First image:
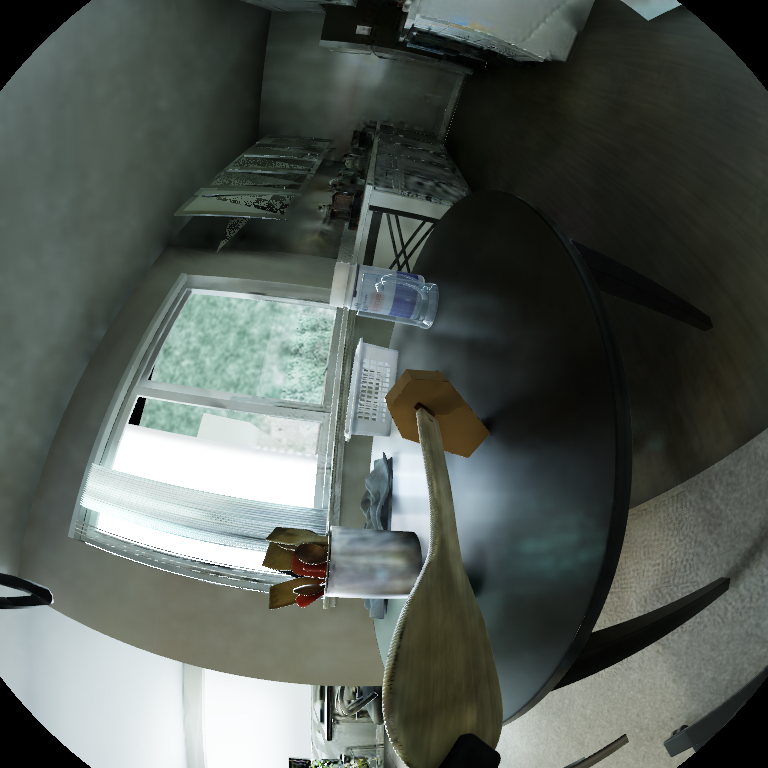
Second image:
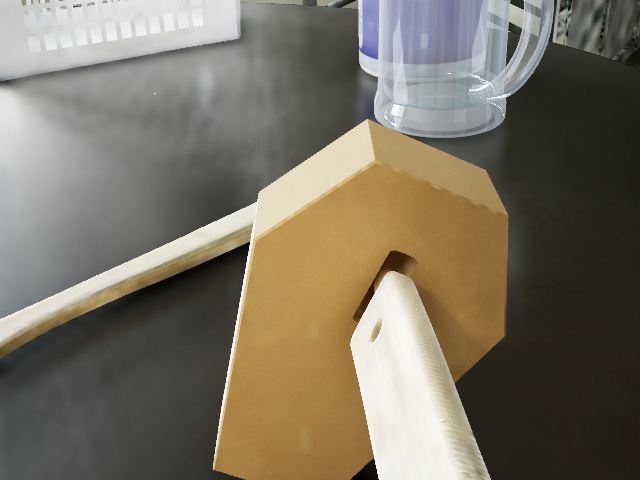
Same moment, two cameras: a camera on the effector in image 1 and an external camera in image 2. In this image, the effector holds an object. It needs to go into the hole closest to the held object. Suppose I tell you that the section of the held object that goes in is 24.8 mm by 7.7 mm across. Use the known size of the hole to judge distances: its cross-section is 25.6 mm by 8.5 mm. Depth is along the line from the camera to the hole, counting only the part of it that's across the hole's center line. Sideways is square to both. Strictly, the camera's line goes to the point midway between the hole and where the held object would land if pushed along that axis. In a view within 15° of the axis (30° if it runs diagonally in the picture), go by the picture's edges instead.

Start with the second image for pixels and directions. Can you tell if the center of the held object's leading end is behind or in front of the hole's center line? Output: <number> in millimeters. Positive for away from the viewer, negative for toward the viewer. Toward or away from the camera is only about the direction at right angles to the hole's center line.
0.3
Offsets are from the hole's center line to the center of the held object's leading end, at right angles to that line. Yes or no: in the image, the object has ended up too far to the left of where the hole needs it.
Yes
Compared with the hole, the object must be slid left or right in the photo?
Right
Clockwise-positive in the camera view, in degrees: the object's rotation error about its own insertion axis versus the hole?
2°
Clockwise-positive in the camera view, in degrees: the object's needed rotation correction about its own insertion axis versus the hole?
-2°
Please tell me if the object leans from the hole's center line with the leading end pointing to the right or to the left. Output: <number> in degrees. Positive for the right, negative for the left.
-3
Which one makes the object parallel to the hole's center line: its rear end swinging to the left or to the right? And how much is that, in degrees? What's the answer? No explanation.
3 deg left
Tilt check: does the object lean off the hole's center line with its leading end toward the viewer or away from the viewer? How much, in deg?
11 deg away
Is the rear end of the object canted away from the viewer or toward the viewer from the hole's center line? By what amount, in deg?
11 deg toward
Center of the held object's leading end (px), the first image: (427, 415)
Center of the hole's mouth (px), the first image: (425, 410)
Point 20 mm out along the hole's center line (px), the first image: (429, 419)
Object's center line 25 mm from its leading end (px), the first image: (428, 426)
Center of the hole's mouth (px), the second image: (384, 290)
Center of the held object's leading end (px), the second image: (379, 308)
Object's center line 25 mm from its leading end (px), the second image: (390, 350)
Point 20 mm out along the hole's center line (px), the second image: (391, 333)
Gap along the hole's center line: 8.1 mm
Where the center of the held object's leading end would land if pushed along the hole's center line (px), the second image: (377, 292)
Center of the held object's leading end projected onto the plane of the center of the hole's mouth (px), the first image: (425, 412)
